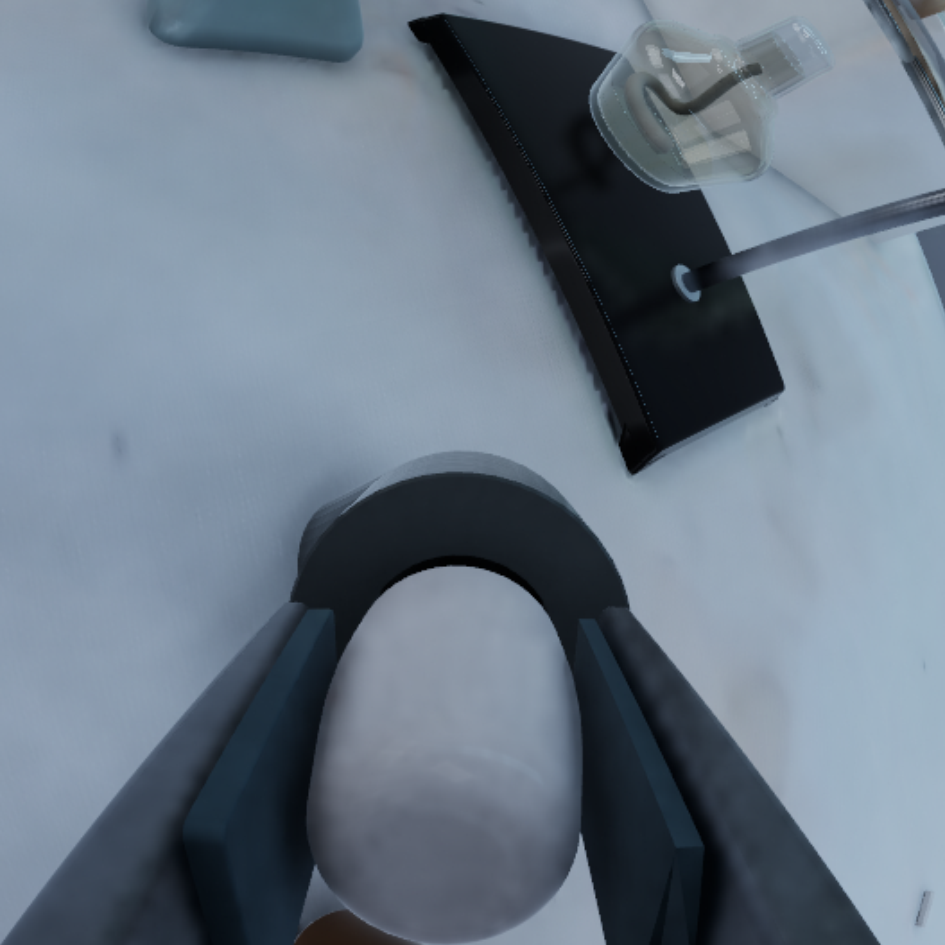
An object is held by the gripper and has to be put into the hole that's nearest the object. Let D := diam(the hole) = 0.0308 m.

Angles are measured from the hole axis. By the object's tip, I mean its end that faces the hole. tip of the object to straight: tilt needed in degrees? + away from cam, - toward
-2°

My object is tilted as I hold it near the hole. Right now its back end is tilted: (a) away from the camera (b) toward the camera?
b

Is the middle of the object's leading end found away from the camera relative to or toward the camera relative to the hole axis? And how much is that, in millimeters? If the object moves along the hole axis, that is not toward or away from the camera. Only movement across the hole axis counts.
Toward, 2.2 mm

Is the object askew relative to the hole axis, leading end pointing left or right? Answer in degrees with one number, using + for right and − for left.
1

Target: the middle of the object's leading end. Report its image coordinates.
(456, 668)

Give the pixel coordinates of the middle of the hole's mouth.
(458, 650)

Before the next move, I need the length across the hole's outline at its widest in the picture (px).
195 px

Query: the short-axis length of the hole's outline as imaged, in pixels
180 px

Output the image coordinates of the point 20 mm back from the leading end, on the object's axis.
(451, 734)

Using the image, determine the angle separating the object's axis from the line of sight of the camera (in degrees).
22°

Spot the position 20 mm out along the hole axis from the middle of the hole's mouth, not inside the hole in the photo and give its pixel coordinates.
(455, 708)

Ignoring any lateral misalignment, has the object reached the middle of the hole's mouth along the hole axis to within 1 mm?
No

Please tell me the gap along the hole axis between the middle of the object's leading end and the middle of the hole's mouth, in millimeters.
12.0 mm

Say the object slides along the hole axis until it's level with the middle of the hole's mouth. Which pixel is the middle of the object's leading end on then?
(458, 637)
